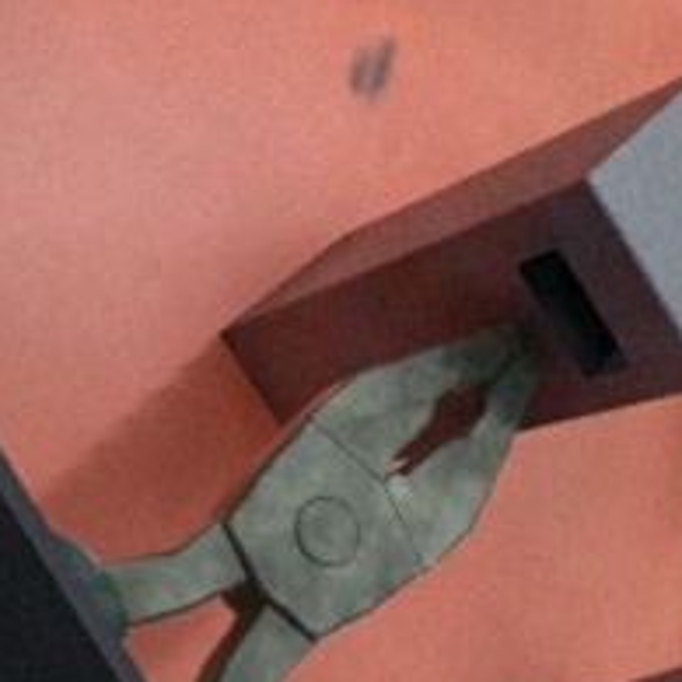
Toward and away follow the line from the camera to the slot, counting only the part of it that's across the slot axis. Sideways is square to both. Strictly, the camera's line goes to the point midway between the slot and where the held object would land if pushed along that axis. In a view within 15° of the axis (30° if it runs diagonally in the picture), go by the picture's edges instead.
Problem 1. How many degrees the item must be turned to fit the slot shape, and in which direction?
7.6° clockwise
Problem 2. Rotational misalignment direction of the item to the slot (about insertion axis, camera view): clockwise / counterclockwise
counterclockwise
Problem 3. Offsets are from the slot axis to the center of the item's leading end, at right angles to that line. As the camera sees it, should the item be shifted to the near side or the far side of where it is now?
the near side
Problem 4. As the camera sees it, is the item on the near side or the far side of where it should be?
the far side
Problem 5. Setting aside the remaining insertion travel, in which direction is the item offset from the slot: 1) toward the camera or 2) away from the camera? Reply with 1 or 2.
2
